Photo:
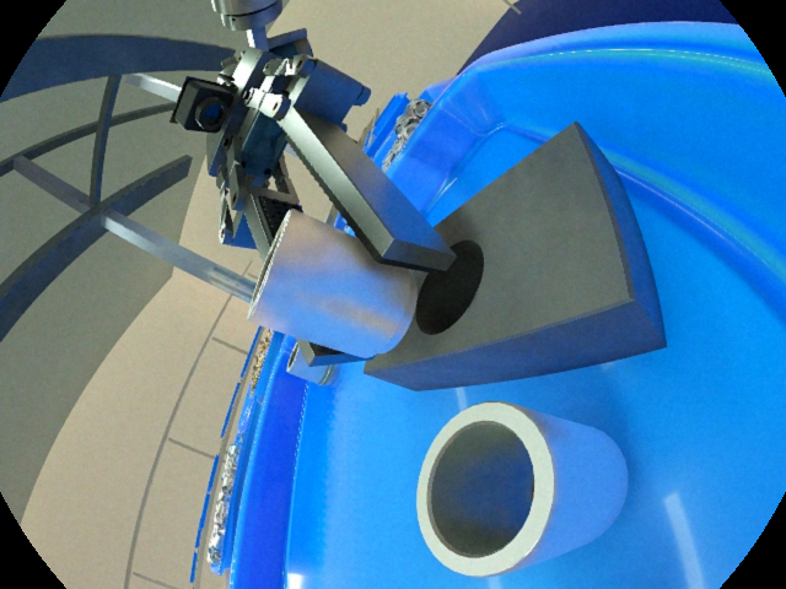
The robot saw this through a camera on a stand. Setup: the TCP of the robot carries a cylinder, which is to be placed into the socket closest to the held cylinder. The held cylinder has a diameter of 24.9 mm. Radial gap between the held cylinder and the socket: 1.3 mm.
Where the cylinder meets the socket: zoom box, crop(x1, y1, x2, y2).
crop(220, 90, 580, 450)
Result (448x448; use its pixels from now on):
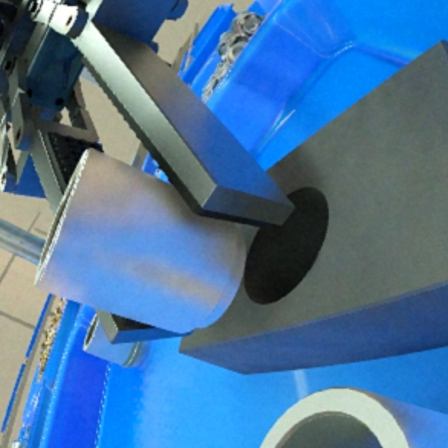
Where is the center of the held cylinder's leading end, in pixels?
[213, 275]
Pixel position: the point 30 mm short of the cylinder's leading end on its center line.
[64, 218]
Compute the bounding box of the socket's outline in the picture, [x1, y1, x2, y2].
[244, 187, 328, 304]
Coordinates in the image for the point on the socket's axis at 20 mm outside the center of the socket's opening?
[201, 199]
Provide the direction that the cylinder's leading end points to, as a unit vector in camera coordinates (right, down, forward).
[0.82, 0.34, 0.46]
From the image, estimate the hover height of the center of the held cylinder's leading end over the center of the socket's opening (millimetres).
11.7 mm
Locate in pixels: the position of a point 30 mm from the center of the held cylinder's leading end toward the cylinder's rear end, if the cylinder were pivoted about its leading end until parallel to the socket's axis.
[68, 206]
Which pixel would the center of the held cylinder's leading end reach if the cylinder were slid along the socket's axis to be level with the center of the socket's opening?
[260, 297]
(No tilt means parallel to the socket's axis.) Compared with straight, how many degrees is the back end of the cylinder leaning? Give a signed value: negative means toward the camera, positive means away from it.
-6°
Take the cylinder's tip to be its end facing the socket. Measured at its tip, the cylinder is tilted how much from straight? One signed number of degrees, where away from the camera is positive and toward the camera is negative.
+6°
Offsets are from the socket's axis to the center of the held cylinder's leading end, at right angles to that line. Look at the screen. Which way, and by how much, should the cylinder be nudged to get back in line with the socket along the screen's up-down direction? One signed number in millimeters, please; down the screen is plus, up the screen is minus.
-12.1 mm
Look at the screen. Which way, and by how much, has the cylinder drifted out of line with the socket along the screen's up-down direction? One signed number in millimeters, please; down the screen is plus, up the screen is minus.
+12.1 mm
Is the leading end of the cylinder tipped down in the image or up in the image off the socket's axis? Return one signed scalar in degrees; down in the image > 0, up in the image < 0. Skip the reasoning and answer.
-3
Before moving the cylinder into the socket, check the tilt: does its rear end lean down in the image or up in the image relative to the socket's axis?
Down
